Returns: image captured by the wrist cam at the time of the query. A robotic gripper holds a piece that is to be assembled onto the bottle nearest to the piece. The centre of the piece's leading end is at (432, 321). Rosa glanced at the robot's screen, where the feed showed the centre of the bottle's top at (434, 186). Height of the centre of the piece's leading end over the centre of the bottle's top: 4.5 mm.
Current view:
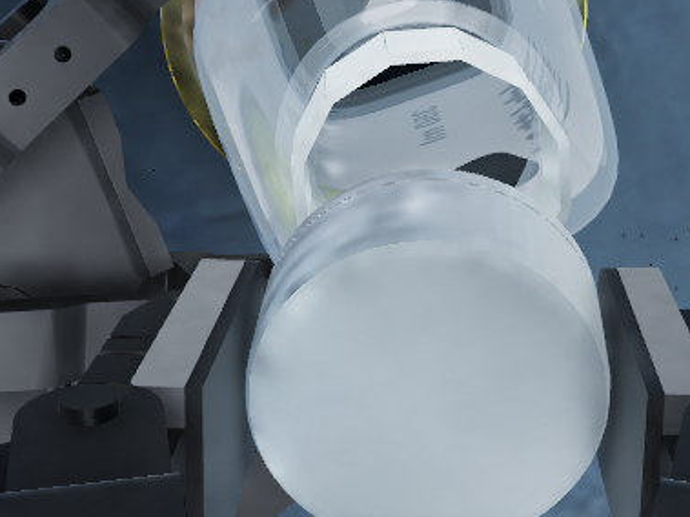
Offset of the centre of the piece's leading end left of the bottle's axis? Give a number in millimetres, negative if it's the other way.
4.0
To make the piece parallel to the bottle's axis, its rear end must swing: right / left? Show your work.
Leading end at (432, 321)
10 mm back along its center line: (430, 365)
If it were straight, that would be at (439, 355)
The difference has a component of 11.1 px left
At about 8.8 px/mm, that's 11.1 / 8.8 = 1.3 mm
Its rear end leans asin(1.3 / 10) = 7° that way, so its leading end points right
Final answer: right
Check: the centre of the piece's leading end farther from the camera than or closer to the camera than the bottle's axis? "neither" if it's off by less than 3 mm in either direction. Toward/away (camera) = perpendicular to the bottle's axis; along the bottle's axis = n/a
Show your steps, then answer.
Leading end at (432, 321), bottle at (434, 186)
Gap along the axis ≈ 4.5 mm
Pushed straight on, it lands at (429, 307)
Its miss has a component of 116.1 px farther from the camera
Scale that way ≈ 7.63 px/mm
Offset = 116.1 / 7.63 = 15.2 mm
Final answer: farther
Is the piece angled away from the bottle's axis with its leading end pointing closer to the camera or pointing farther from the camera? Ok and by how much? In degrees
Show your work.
If it were straight, the piece would be seen about 23° from end-on
It's seen about 29° from end-on
Its rear end leans 29 - 23 = 6° farther from the camera, so its leading end points closer to the camera
Final answer: 6° closer
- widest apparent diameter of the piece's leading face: 335 px
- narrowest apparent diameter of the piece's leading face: 295 px
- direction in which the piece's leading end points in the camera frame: [-0.04, -0.32, 0.95]
